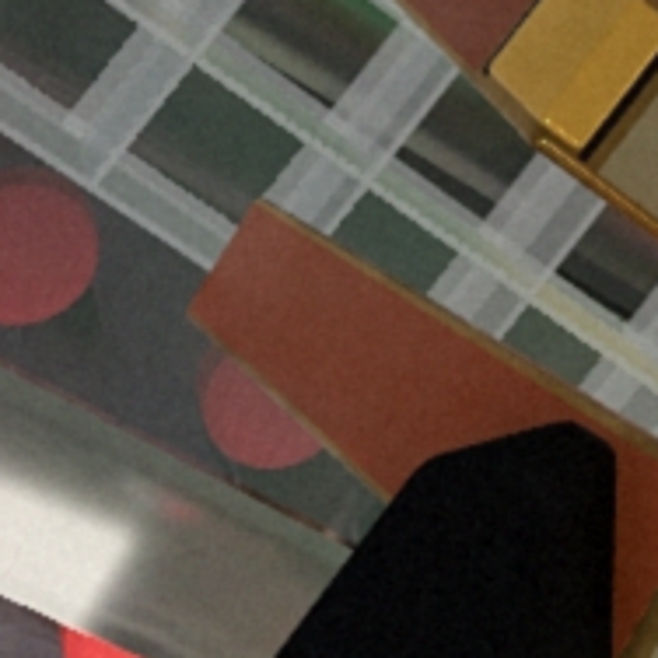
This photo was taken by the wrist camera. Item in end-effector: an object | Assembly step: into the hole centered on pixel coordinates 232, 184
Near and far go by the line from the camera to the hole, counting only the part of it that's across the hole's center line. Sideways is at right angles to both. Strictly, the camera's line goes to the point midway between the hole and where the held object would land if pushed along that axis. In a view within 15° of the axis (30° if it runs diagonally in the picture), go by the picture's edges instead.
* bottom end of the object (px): (305,303)
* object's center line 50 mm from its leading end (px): (540,478)
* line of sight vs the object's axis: 21°
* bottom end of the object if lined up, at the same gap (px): (250,225)
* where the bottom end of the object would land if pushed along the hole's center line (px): (285,257)

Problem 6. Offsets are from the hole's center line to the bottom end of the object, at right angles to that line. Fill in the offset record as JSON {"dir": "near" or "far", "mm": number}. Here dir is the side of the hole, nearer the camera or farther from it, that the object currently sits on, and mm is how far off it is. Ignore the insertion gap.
{"dir": "far", "mm": 8.3}

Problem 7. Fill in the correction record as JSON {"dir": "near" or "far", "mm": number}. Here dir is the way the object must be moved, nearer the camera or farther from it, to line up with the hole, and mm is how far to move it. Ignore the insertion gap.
{"dir": "near", "mm": 8.3}

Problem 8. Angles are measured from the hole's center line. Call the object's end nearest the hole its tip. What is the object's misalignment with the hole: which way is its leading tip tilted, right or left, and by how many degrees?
Left, 10 degrees

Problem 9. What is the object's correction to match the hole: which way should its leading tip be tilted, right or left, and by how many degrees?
Right, 10 degrees

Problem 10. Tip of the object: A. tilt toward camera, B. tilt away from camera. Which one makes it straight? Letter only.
A

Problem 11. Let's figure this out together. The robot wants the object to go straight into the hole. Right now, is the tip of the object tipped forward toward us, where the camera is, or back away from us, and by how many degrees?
Back away from us, 5 degrees.
